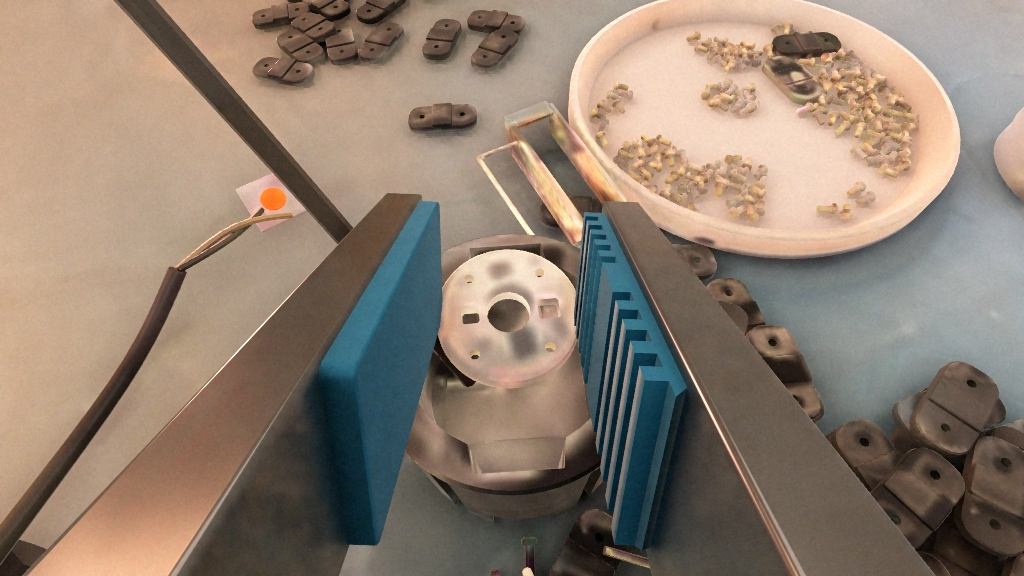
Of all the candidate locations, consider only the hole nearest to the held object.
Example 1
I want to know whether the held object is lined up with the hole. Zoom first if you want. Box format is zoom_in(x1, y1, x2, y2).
zoom_in(320, 166, 730, 576)
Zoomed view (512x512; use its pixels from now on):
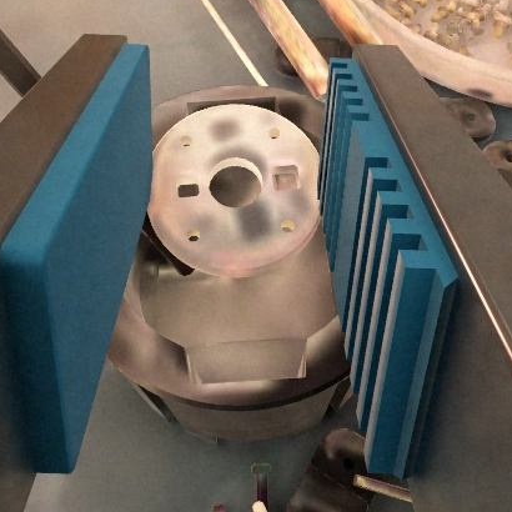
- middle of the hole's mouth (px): [238, 222]
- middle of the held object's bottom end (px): [235, 190]
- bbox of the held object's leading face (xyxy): [145, 112, 324, 277]
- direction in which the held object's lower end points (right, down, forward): [-0.01, 0.44, 0.90]
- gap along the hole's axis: 2 mm
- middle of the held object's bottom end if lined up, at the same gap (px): [237, 215]
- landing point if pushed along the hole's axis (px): [235, 197]

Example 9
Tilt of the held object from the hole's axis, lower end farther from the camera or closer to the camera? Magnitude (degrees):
farther, 6 deg

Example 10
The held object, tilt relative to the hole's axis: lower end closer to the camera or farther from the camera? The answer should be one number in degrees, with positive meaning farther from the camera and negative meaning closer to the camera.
6

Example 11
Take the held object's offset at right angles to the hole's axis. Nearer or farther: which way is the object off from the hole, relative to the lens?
Farther

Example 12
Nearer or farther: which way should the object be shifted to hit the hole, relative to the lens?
Nearer

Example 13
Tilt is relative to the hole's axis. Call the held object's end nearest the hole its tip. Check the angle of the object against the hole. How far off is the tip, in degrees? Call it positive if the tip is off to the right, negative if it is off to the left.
-3°

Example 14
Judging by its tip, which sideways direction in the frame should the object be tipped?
Right
